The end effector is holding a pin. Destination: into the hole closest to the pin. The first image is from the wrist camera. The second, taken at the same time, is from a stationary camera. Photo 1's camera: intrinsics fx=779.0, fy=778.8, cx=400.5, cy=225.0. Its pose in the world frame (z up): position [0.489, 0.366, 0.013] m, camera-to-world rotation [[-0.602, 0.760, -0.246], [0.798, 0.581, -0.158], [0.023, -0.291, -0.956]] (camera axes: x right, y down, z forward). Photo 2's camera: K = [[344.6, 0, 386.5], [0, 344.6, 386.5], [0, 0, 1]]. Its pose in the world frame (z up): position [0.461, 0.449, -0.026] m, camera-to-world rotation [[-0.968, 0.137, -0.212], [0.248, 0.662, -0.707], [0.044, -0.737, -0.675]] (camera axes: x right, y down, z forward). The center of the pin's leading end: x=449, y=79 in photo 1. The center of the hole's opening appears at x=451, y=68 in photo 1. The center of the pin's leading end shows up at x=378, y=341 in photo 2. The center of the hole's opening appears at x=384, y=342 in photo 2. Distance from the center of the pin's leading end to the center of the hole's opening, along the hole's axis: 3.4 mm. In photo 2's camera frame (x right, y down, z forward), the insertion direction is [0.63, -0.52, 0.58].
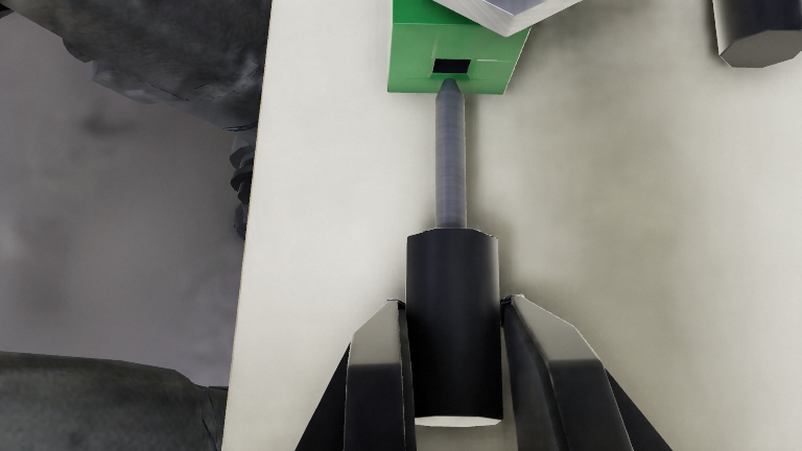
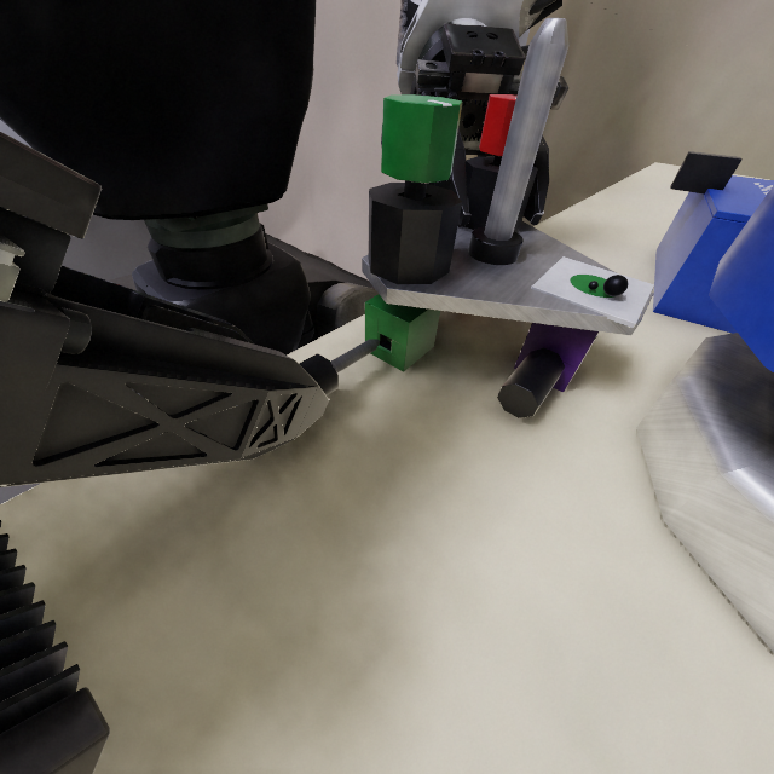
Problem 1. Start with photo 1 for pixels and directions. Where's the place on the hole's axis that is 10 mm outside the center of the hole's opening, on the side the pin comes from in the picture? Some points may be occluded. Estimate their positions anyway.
x=452, y=121
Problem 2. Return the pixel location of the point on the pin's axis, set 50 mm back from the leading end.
x=452, y=373
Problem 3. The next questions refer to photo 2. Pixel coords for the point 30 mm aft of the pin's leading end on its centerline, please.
x=323, y=373
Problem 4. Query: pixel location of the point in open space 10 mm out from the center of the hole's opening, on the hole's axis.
x=368, y=354
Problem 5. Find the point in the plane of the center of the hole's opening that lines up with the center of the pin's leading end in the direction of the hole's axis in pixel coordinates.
x=383, y=337
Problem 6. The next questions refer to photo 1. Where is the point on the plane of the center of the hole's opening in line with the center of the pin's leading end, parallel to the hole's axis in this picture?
x=449, y=61
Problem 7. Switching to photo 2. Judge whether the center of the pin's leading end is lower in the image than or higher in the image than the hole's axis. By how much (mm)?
Higher, 2.1 mm
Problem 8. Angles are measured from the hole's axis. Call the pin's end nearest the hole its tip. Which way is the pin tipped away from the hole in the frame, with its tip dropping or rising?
dropping
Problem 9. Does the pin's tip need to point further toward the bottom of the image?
No
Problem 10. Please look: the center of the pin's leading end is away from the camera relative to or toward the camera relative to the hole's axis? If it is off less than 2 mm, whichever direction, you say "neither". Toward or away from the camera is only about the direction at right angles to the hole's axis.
neither
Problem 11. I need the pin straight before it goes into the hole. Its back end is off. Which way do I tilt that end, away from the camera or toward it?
Away from the camera.
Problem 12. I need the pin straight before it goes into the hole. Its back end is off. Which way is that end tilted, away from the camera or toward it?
Toward the camera.
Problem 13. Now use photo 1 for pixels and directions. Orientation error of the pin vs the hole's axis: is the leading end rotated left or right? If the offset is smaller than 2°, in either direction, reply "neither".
neither
